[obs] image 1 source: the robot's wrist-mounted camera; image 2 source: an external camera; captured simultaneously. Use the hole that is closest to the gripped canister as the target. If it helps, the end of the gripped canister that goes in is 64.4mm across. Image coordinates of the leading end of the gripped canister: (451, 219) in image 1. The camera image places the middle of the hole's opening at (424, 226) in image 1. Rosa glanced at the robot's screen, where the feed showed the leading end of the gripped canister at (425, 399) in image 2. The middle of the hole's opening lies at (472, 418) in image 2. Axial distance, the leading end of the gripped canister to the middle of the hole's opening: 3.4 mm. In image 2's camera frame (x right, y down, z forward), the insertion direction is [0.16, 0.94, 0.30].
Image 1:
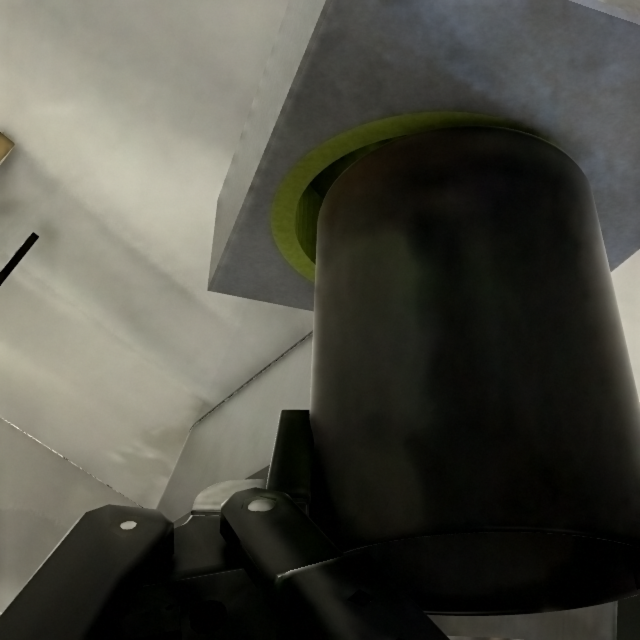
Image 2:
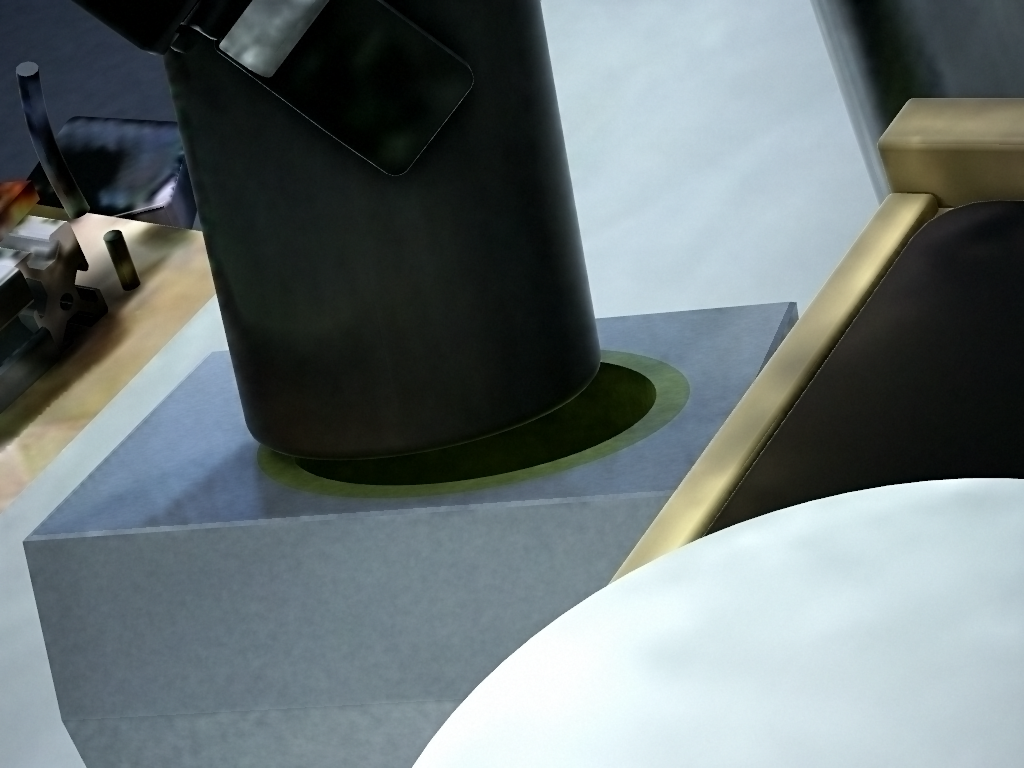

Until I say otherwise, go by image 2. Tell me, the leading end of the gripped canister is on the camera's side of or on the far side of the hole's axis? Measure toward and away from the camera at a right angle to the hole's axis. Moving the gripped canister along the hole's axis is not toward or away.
Far side
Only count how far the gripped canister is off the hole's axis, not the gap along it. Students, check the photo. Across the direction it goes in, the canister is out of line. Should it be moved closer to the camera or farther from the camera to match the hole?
Closer
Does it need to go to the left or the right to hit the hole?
right
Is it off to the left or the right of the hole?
left
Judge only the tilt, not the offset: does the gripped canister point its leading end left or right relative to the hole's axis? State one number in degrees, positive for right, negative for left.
1
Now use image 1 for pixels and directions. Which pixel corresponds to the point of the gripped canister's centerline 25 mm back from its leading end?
(459, 308)
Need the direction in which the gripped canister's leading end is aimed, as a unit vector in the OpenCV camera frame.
[0.02, -0.85, 0.52]
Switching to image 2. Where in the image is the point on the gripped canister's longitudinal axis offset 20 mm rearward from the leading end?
(404, 293)
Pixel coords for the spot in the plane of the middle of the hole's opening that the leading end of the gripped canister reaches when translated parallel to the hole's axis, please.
(429, 417)
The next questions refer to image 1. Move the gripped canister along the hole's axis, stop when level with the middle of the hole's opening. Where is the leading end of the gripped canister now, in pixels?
(450, 207)
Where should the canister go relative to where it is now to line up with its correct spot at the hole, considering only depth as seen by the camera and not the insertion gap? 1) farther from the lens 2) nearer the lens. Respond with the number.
1
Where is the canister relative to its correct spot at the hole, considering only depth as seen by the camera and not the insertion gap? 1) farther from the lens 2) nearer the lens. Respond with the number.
2
